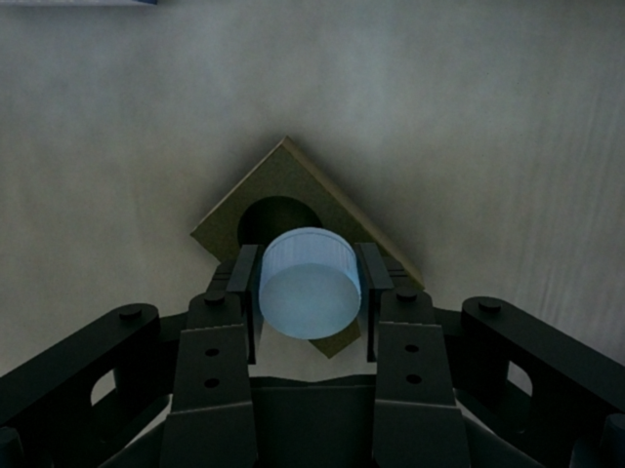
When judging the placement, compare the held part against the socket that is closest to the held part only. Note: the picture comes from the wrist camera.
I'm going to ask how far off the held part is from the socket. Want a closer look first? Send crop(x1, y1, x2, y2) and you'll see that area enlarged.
crop(120, 80, 430, 390)
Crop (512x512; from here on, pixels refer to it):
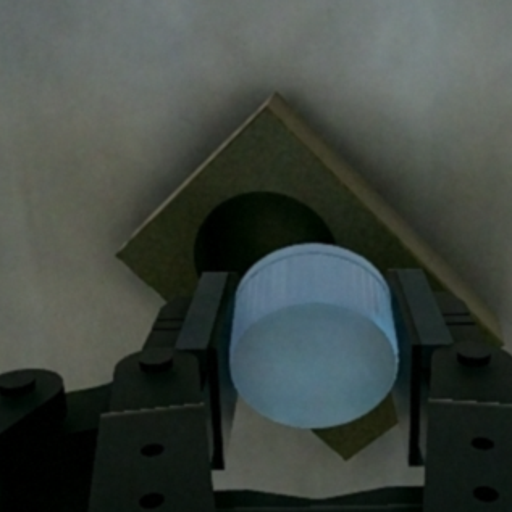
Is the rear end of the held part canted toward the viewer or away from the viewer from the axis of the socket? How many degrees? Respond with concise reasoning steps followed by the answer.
Leading end at (312, 309)
10 mm back along its center line: (313, 341)
If it were straight, that would be at (307, 334)
The difference has a component of 6.0 px away from the viewer
At about 4.73 px/mm, that's 6.0 / 4.73 = 1.3 mm
Its rear end leans asin(1.3 / 10) = 7° that way, so its leading end points toward the viewer
Answer: Away, 7°
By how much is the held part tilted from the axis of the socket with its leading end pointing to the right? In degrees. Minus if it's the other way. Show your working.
Leading end at (312, 309)
10 mm back along its center line: (313, 341)
If it were straight, that would be at (307, 334)
The difference has a component of 7.8 px to the right
At about 5.44 px/mm, that's 7.8 / 5.44 = 1.4 mm
Its rear end leans asin(1.4 / 10) = 8° that way, so its leading end points to the left
Answer: -8
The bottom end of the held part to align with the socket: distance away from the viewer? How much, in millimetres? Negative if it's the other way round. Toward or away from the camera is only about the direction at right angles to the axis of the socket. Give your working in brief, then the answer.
Leading end at (312, 309), socket at (265, 260)
Gap along the axis ≈ 23.2 mm
Pushed straight in, it lands at (323, 260)
Its miss has a component of 15.7 px toward the viewer
Scale that way ≈ 4.07 px/mm
Offset = 15.7 / 4.07 = 3.9 mm
Answer: 3.9
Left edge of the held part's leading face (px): (235, 293)
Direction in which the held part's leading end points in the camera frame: [-0.02, -0.54, 0.84]
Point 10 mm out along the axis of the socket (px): (258, 279)
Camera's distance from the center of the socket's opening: 17.9 cm
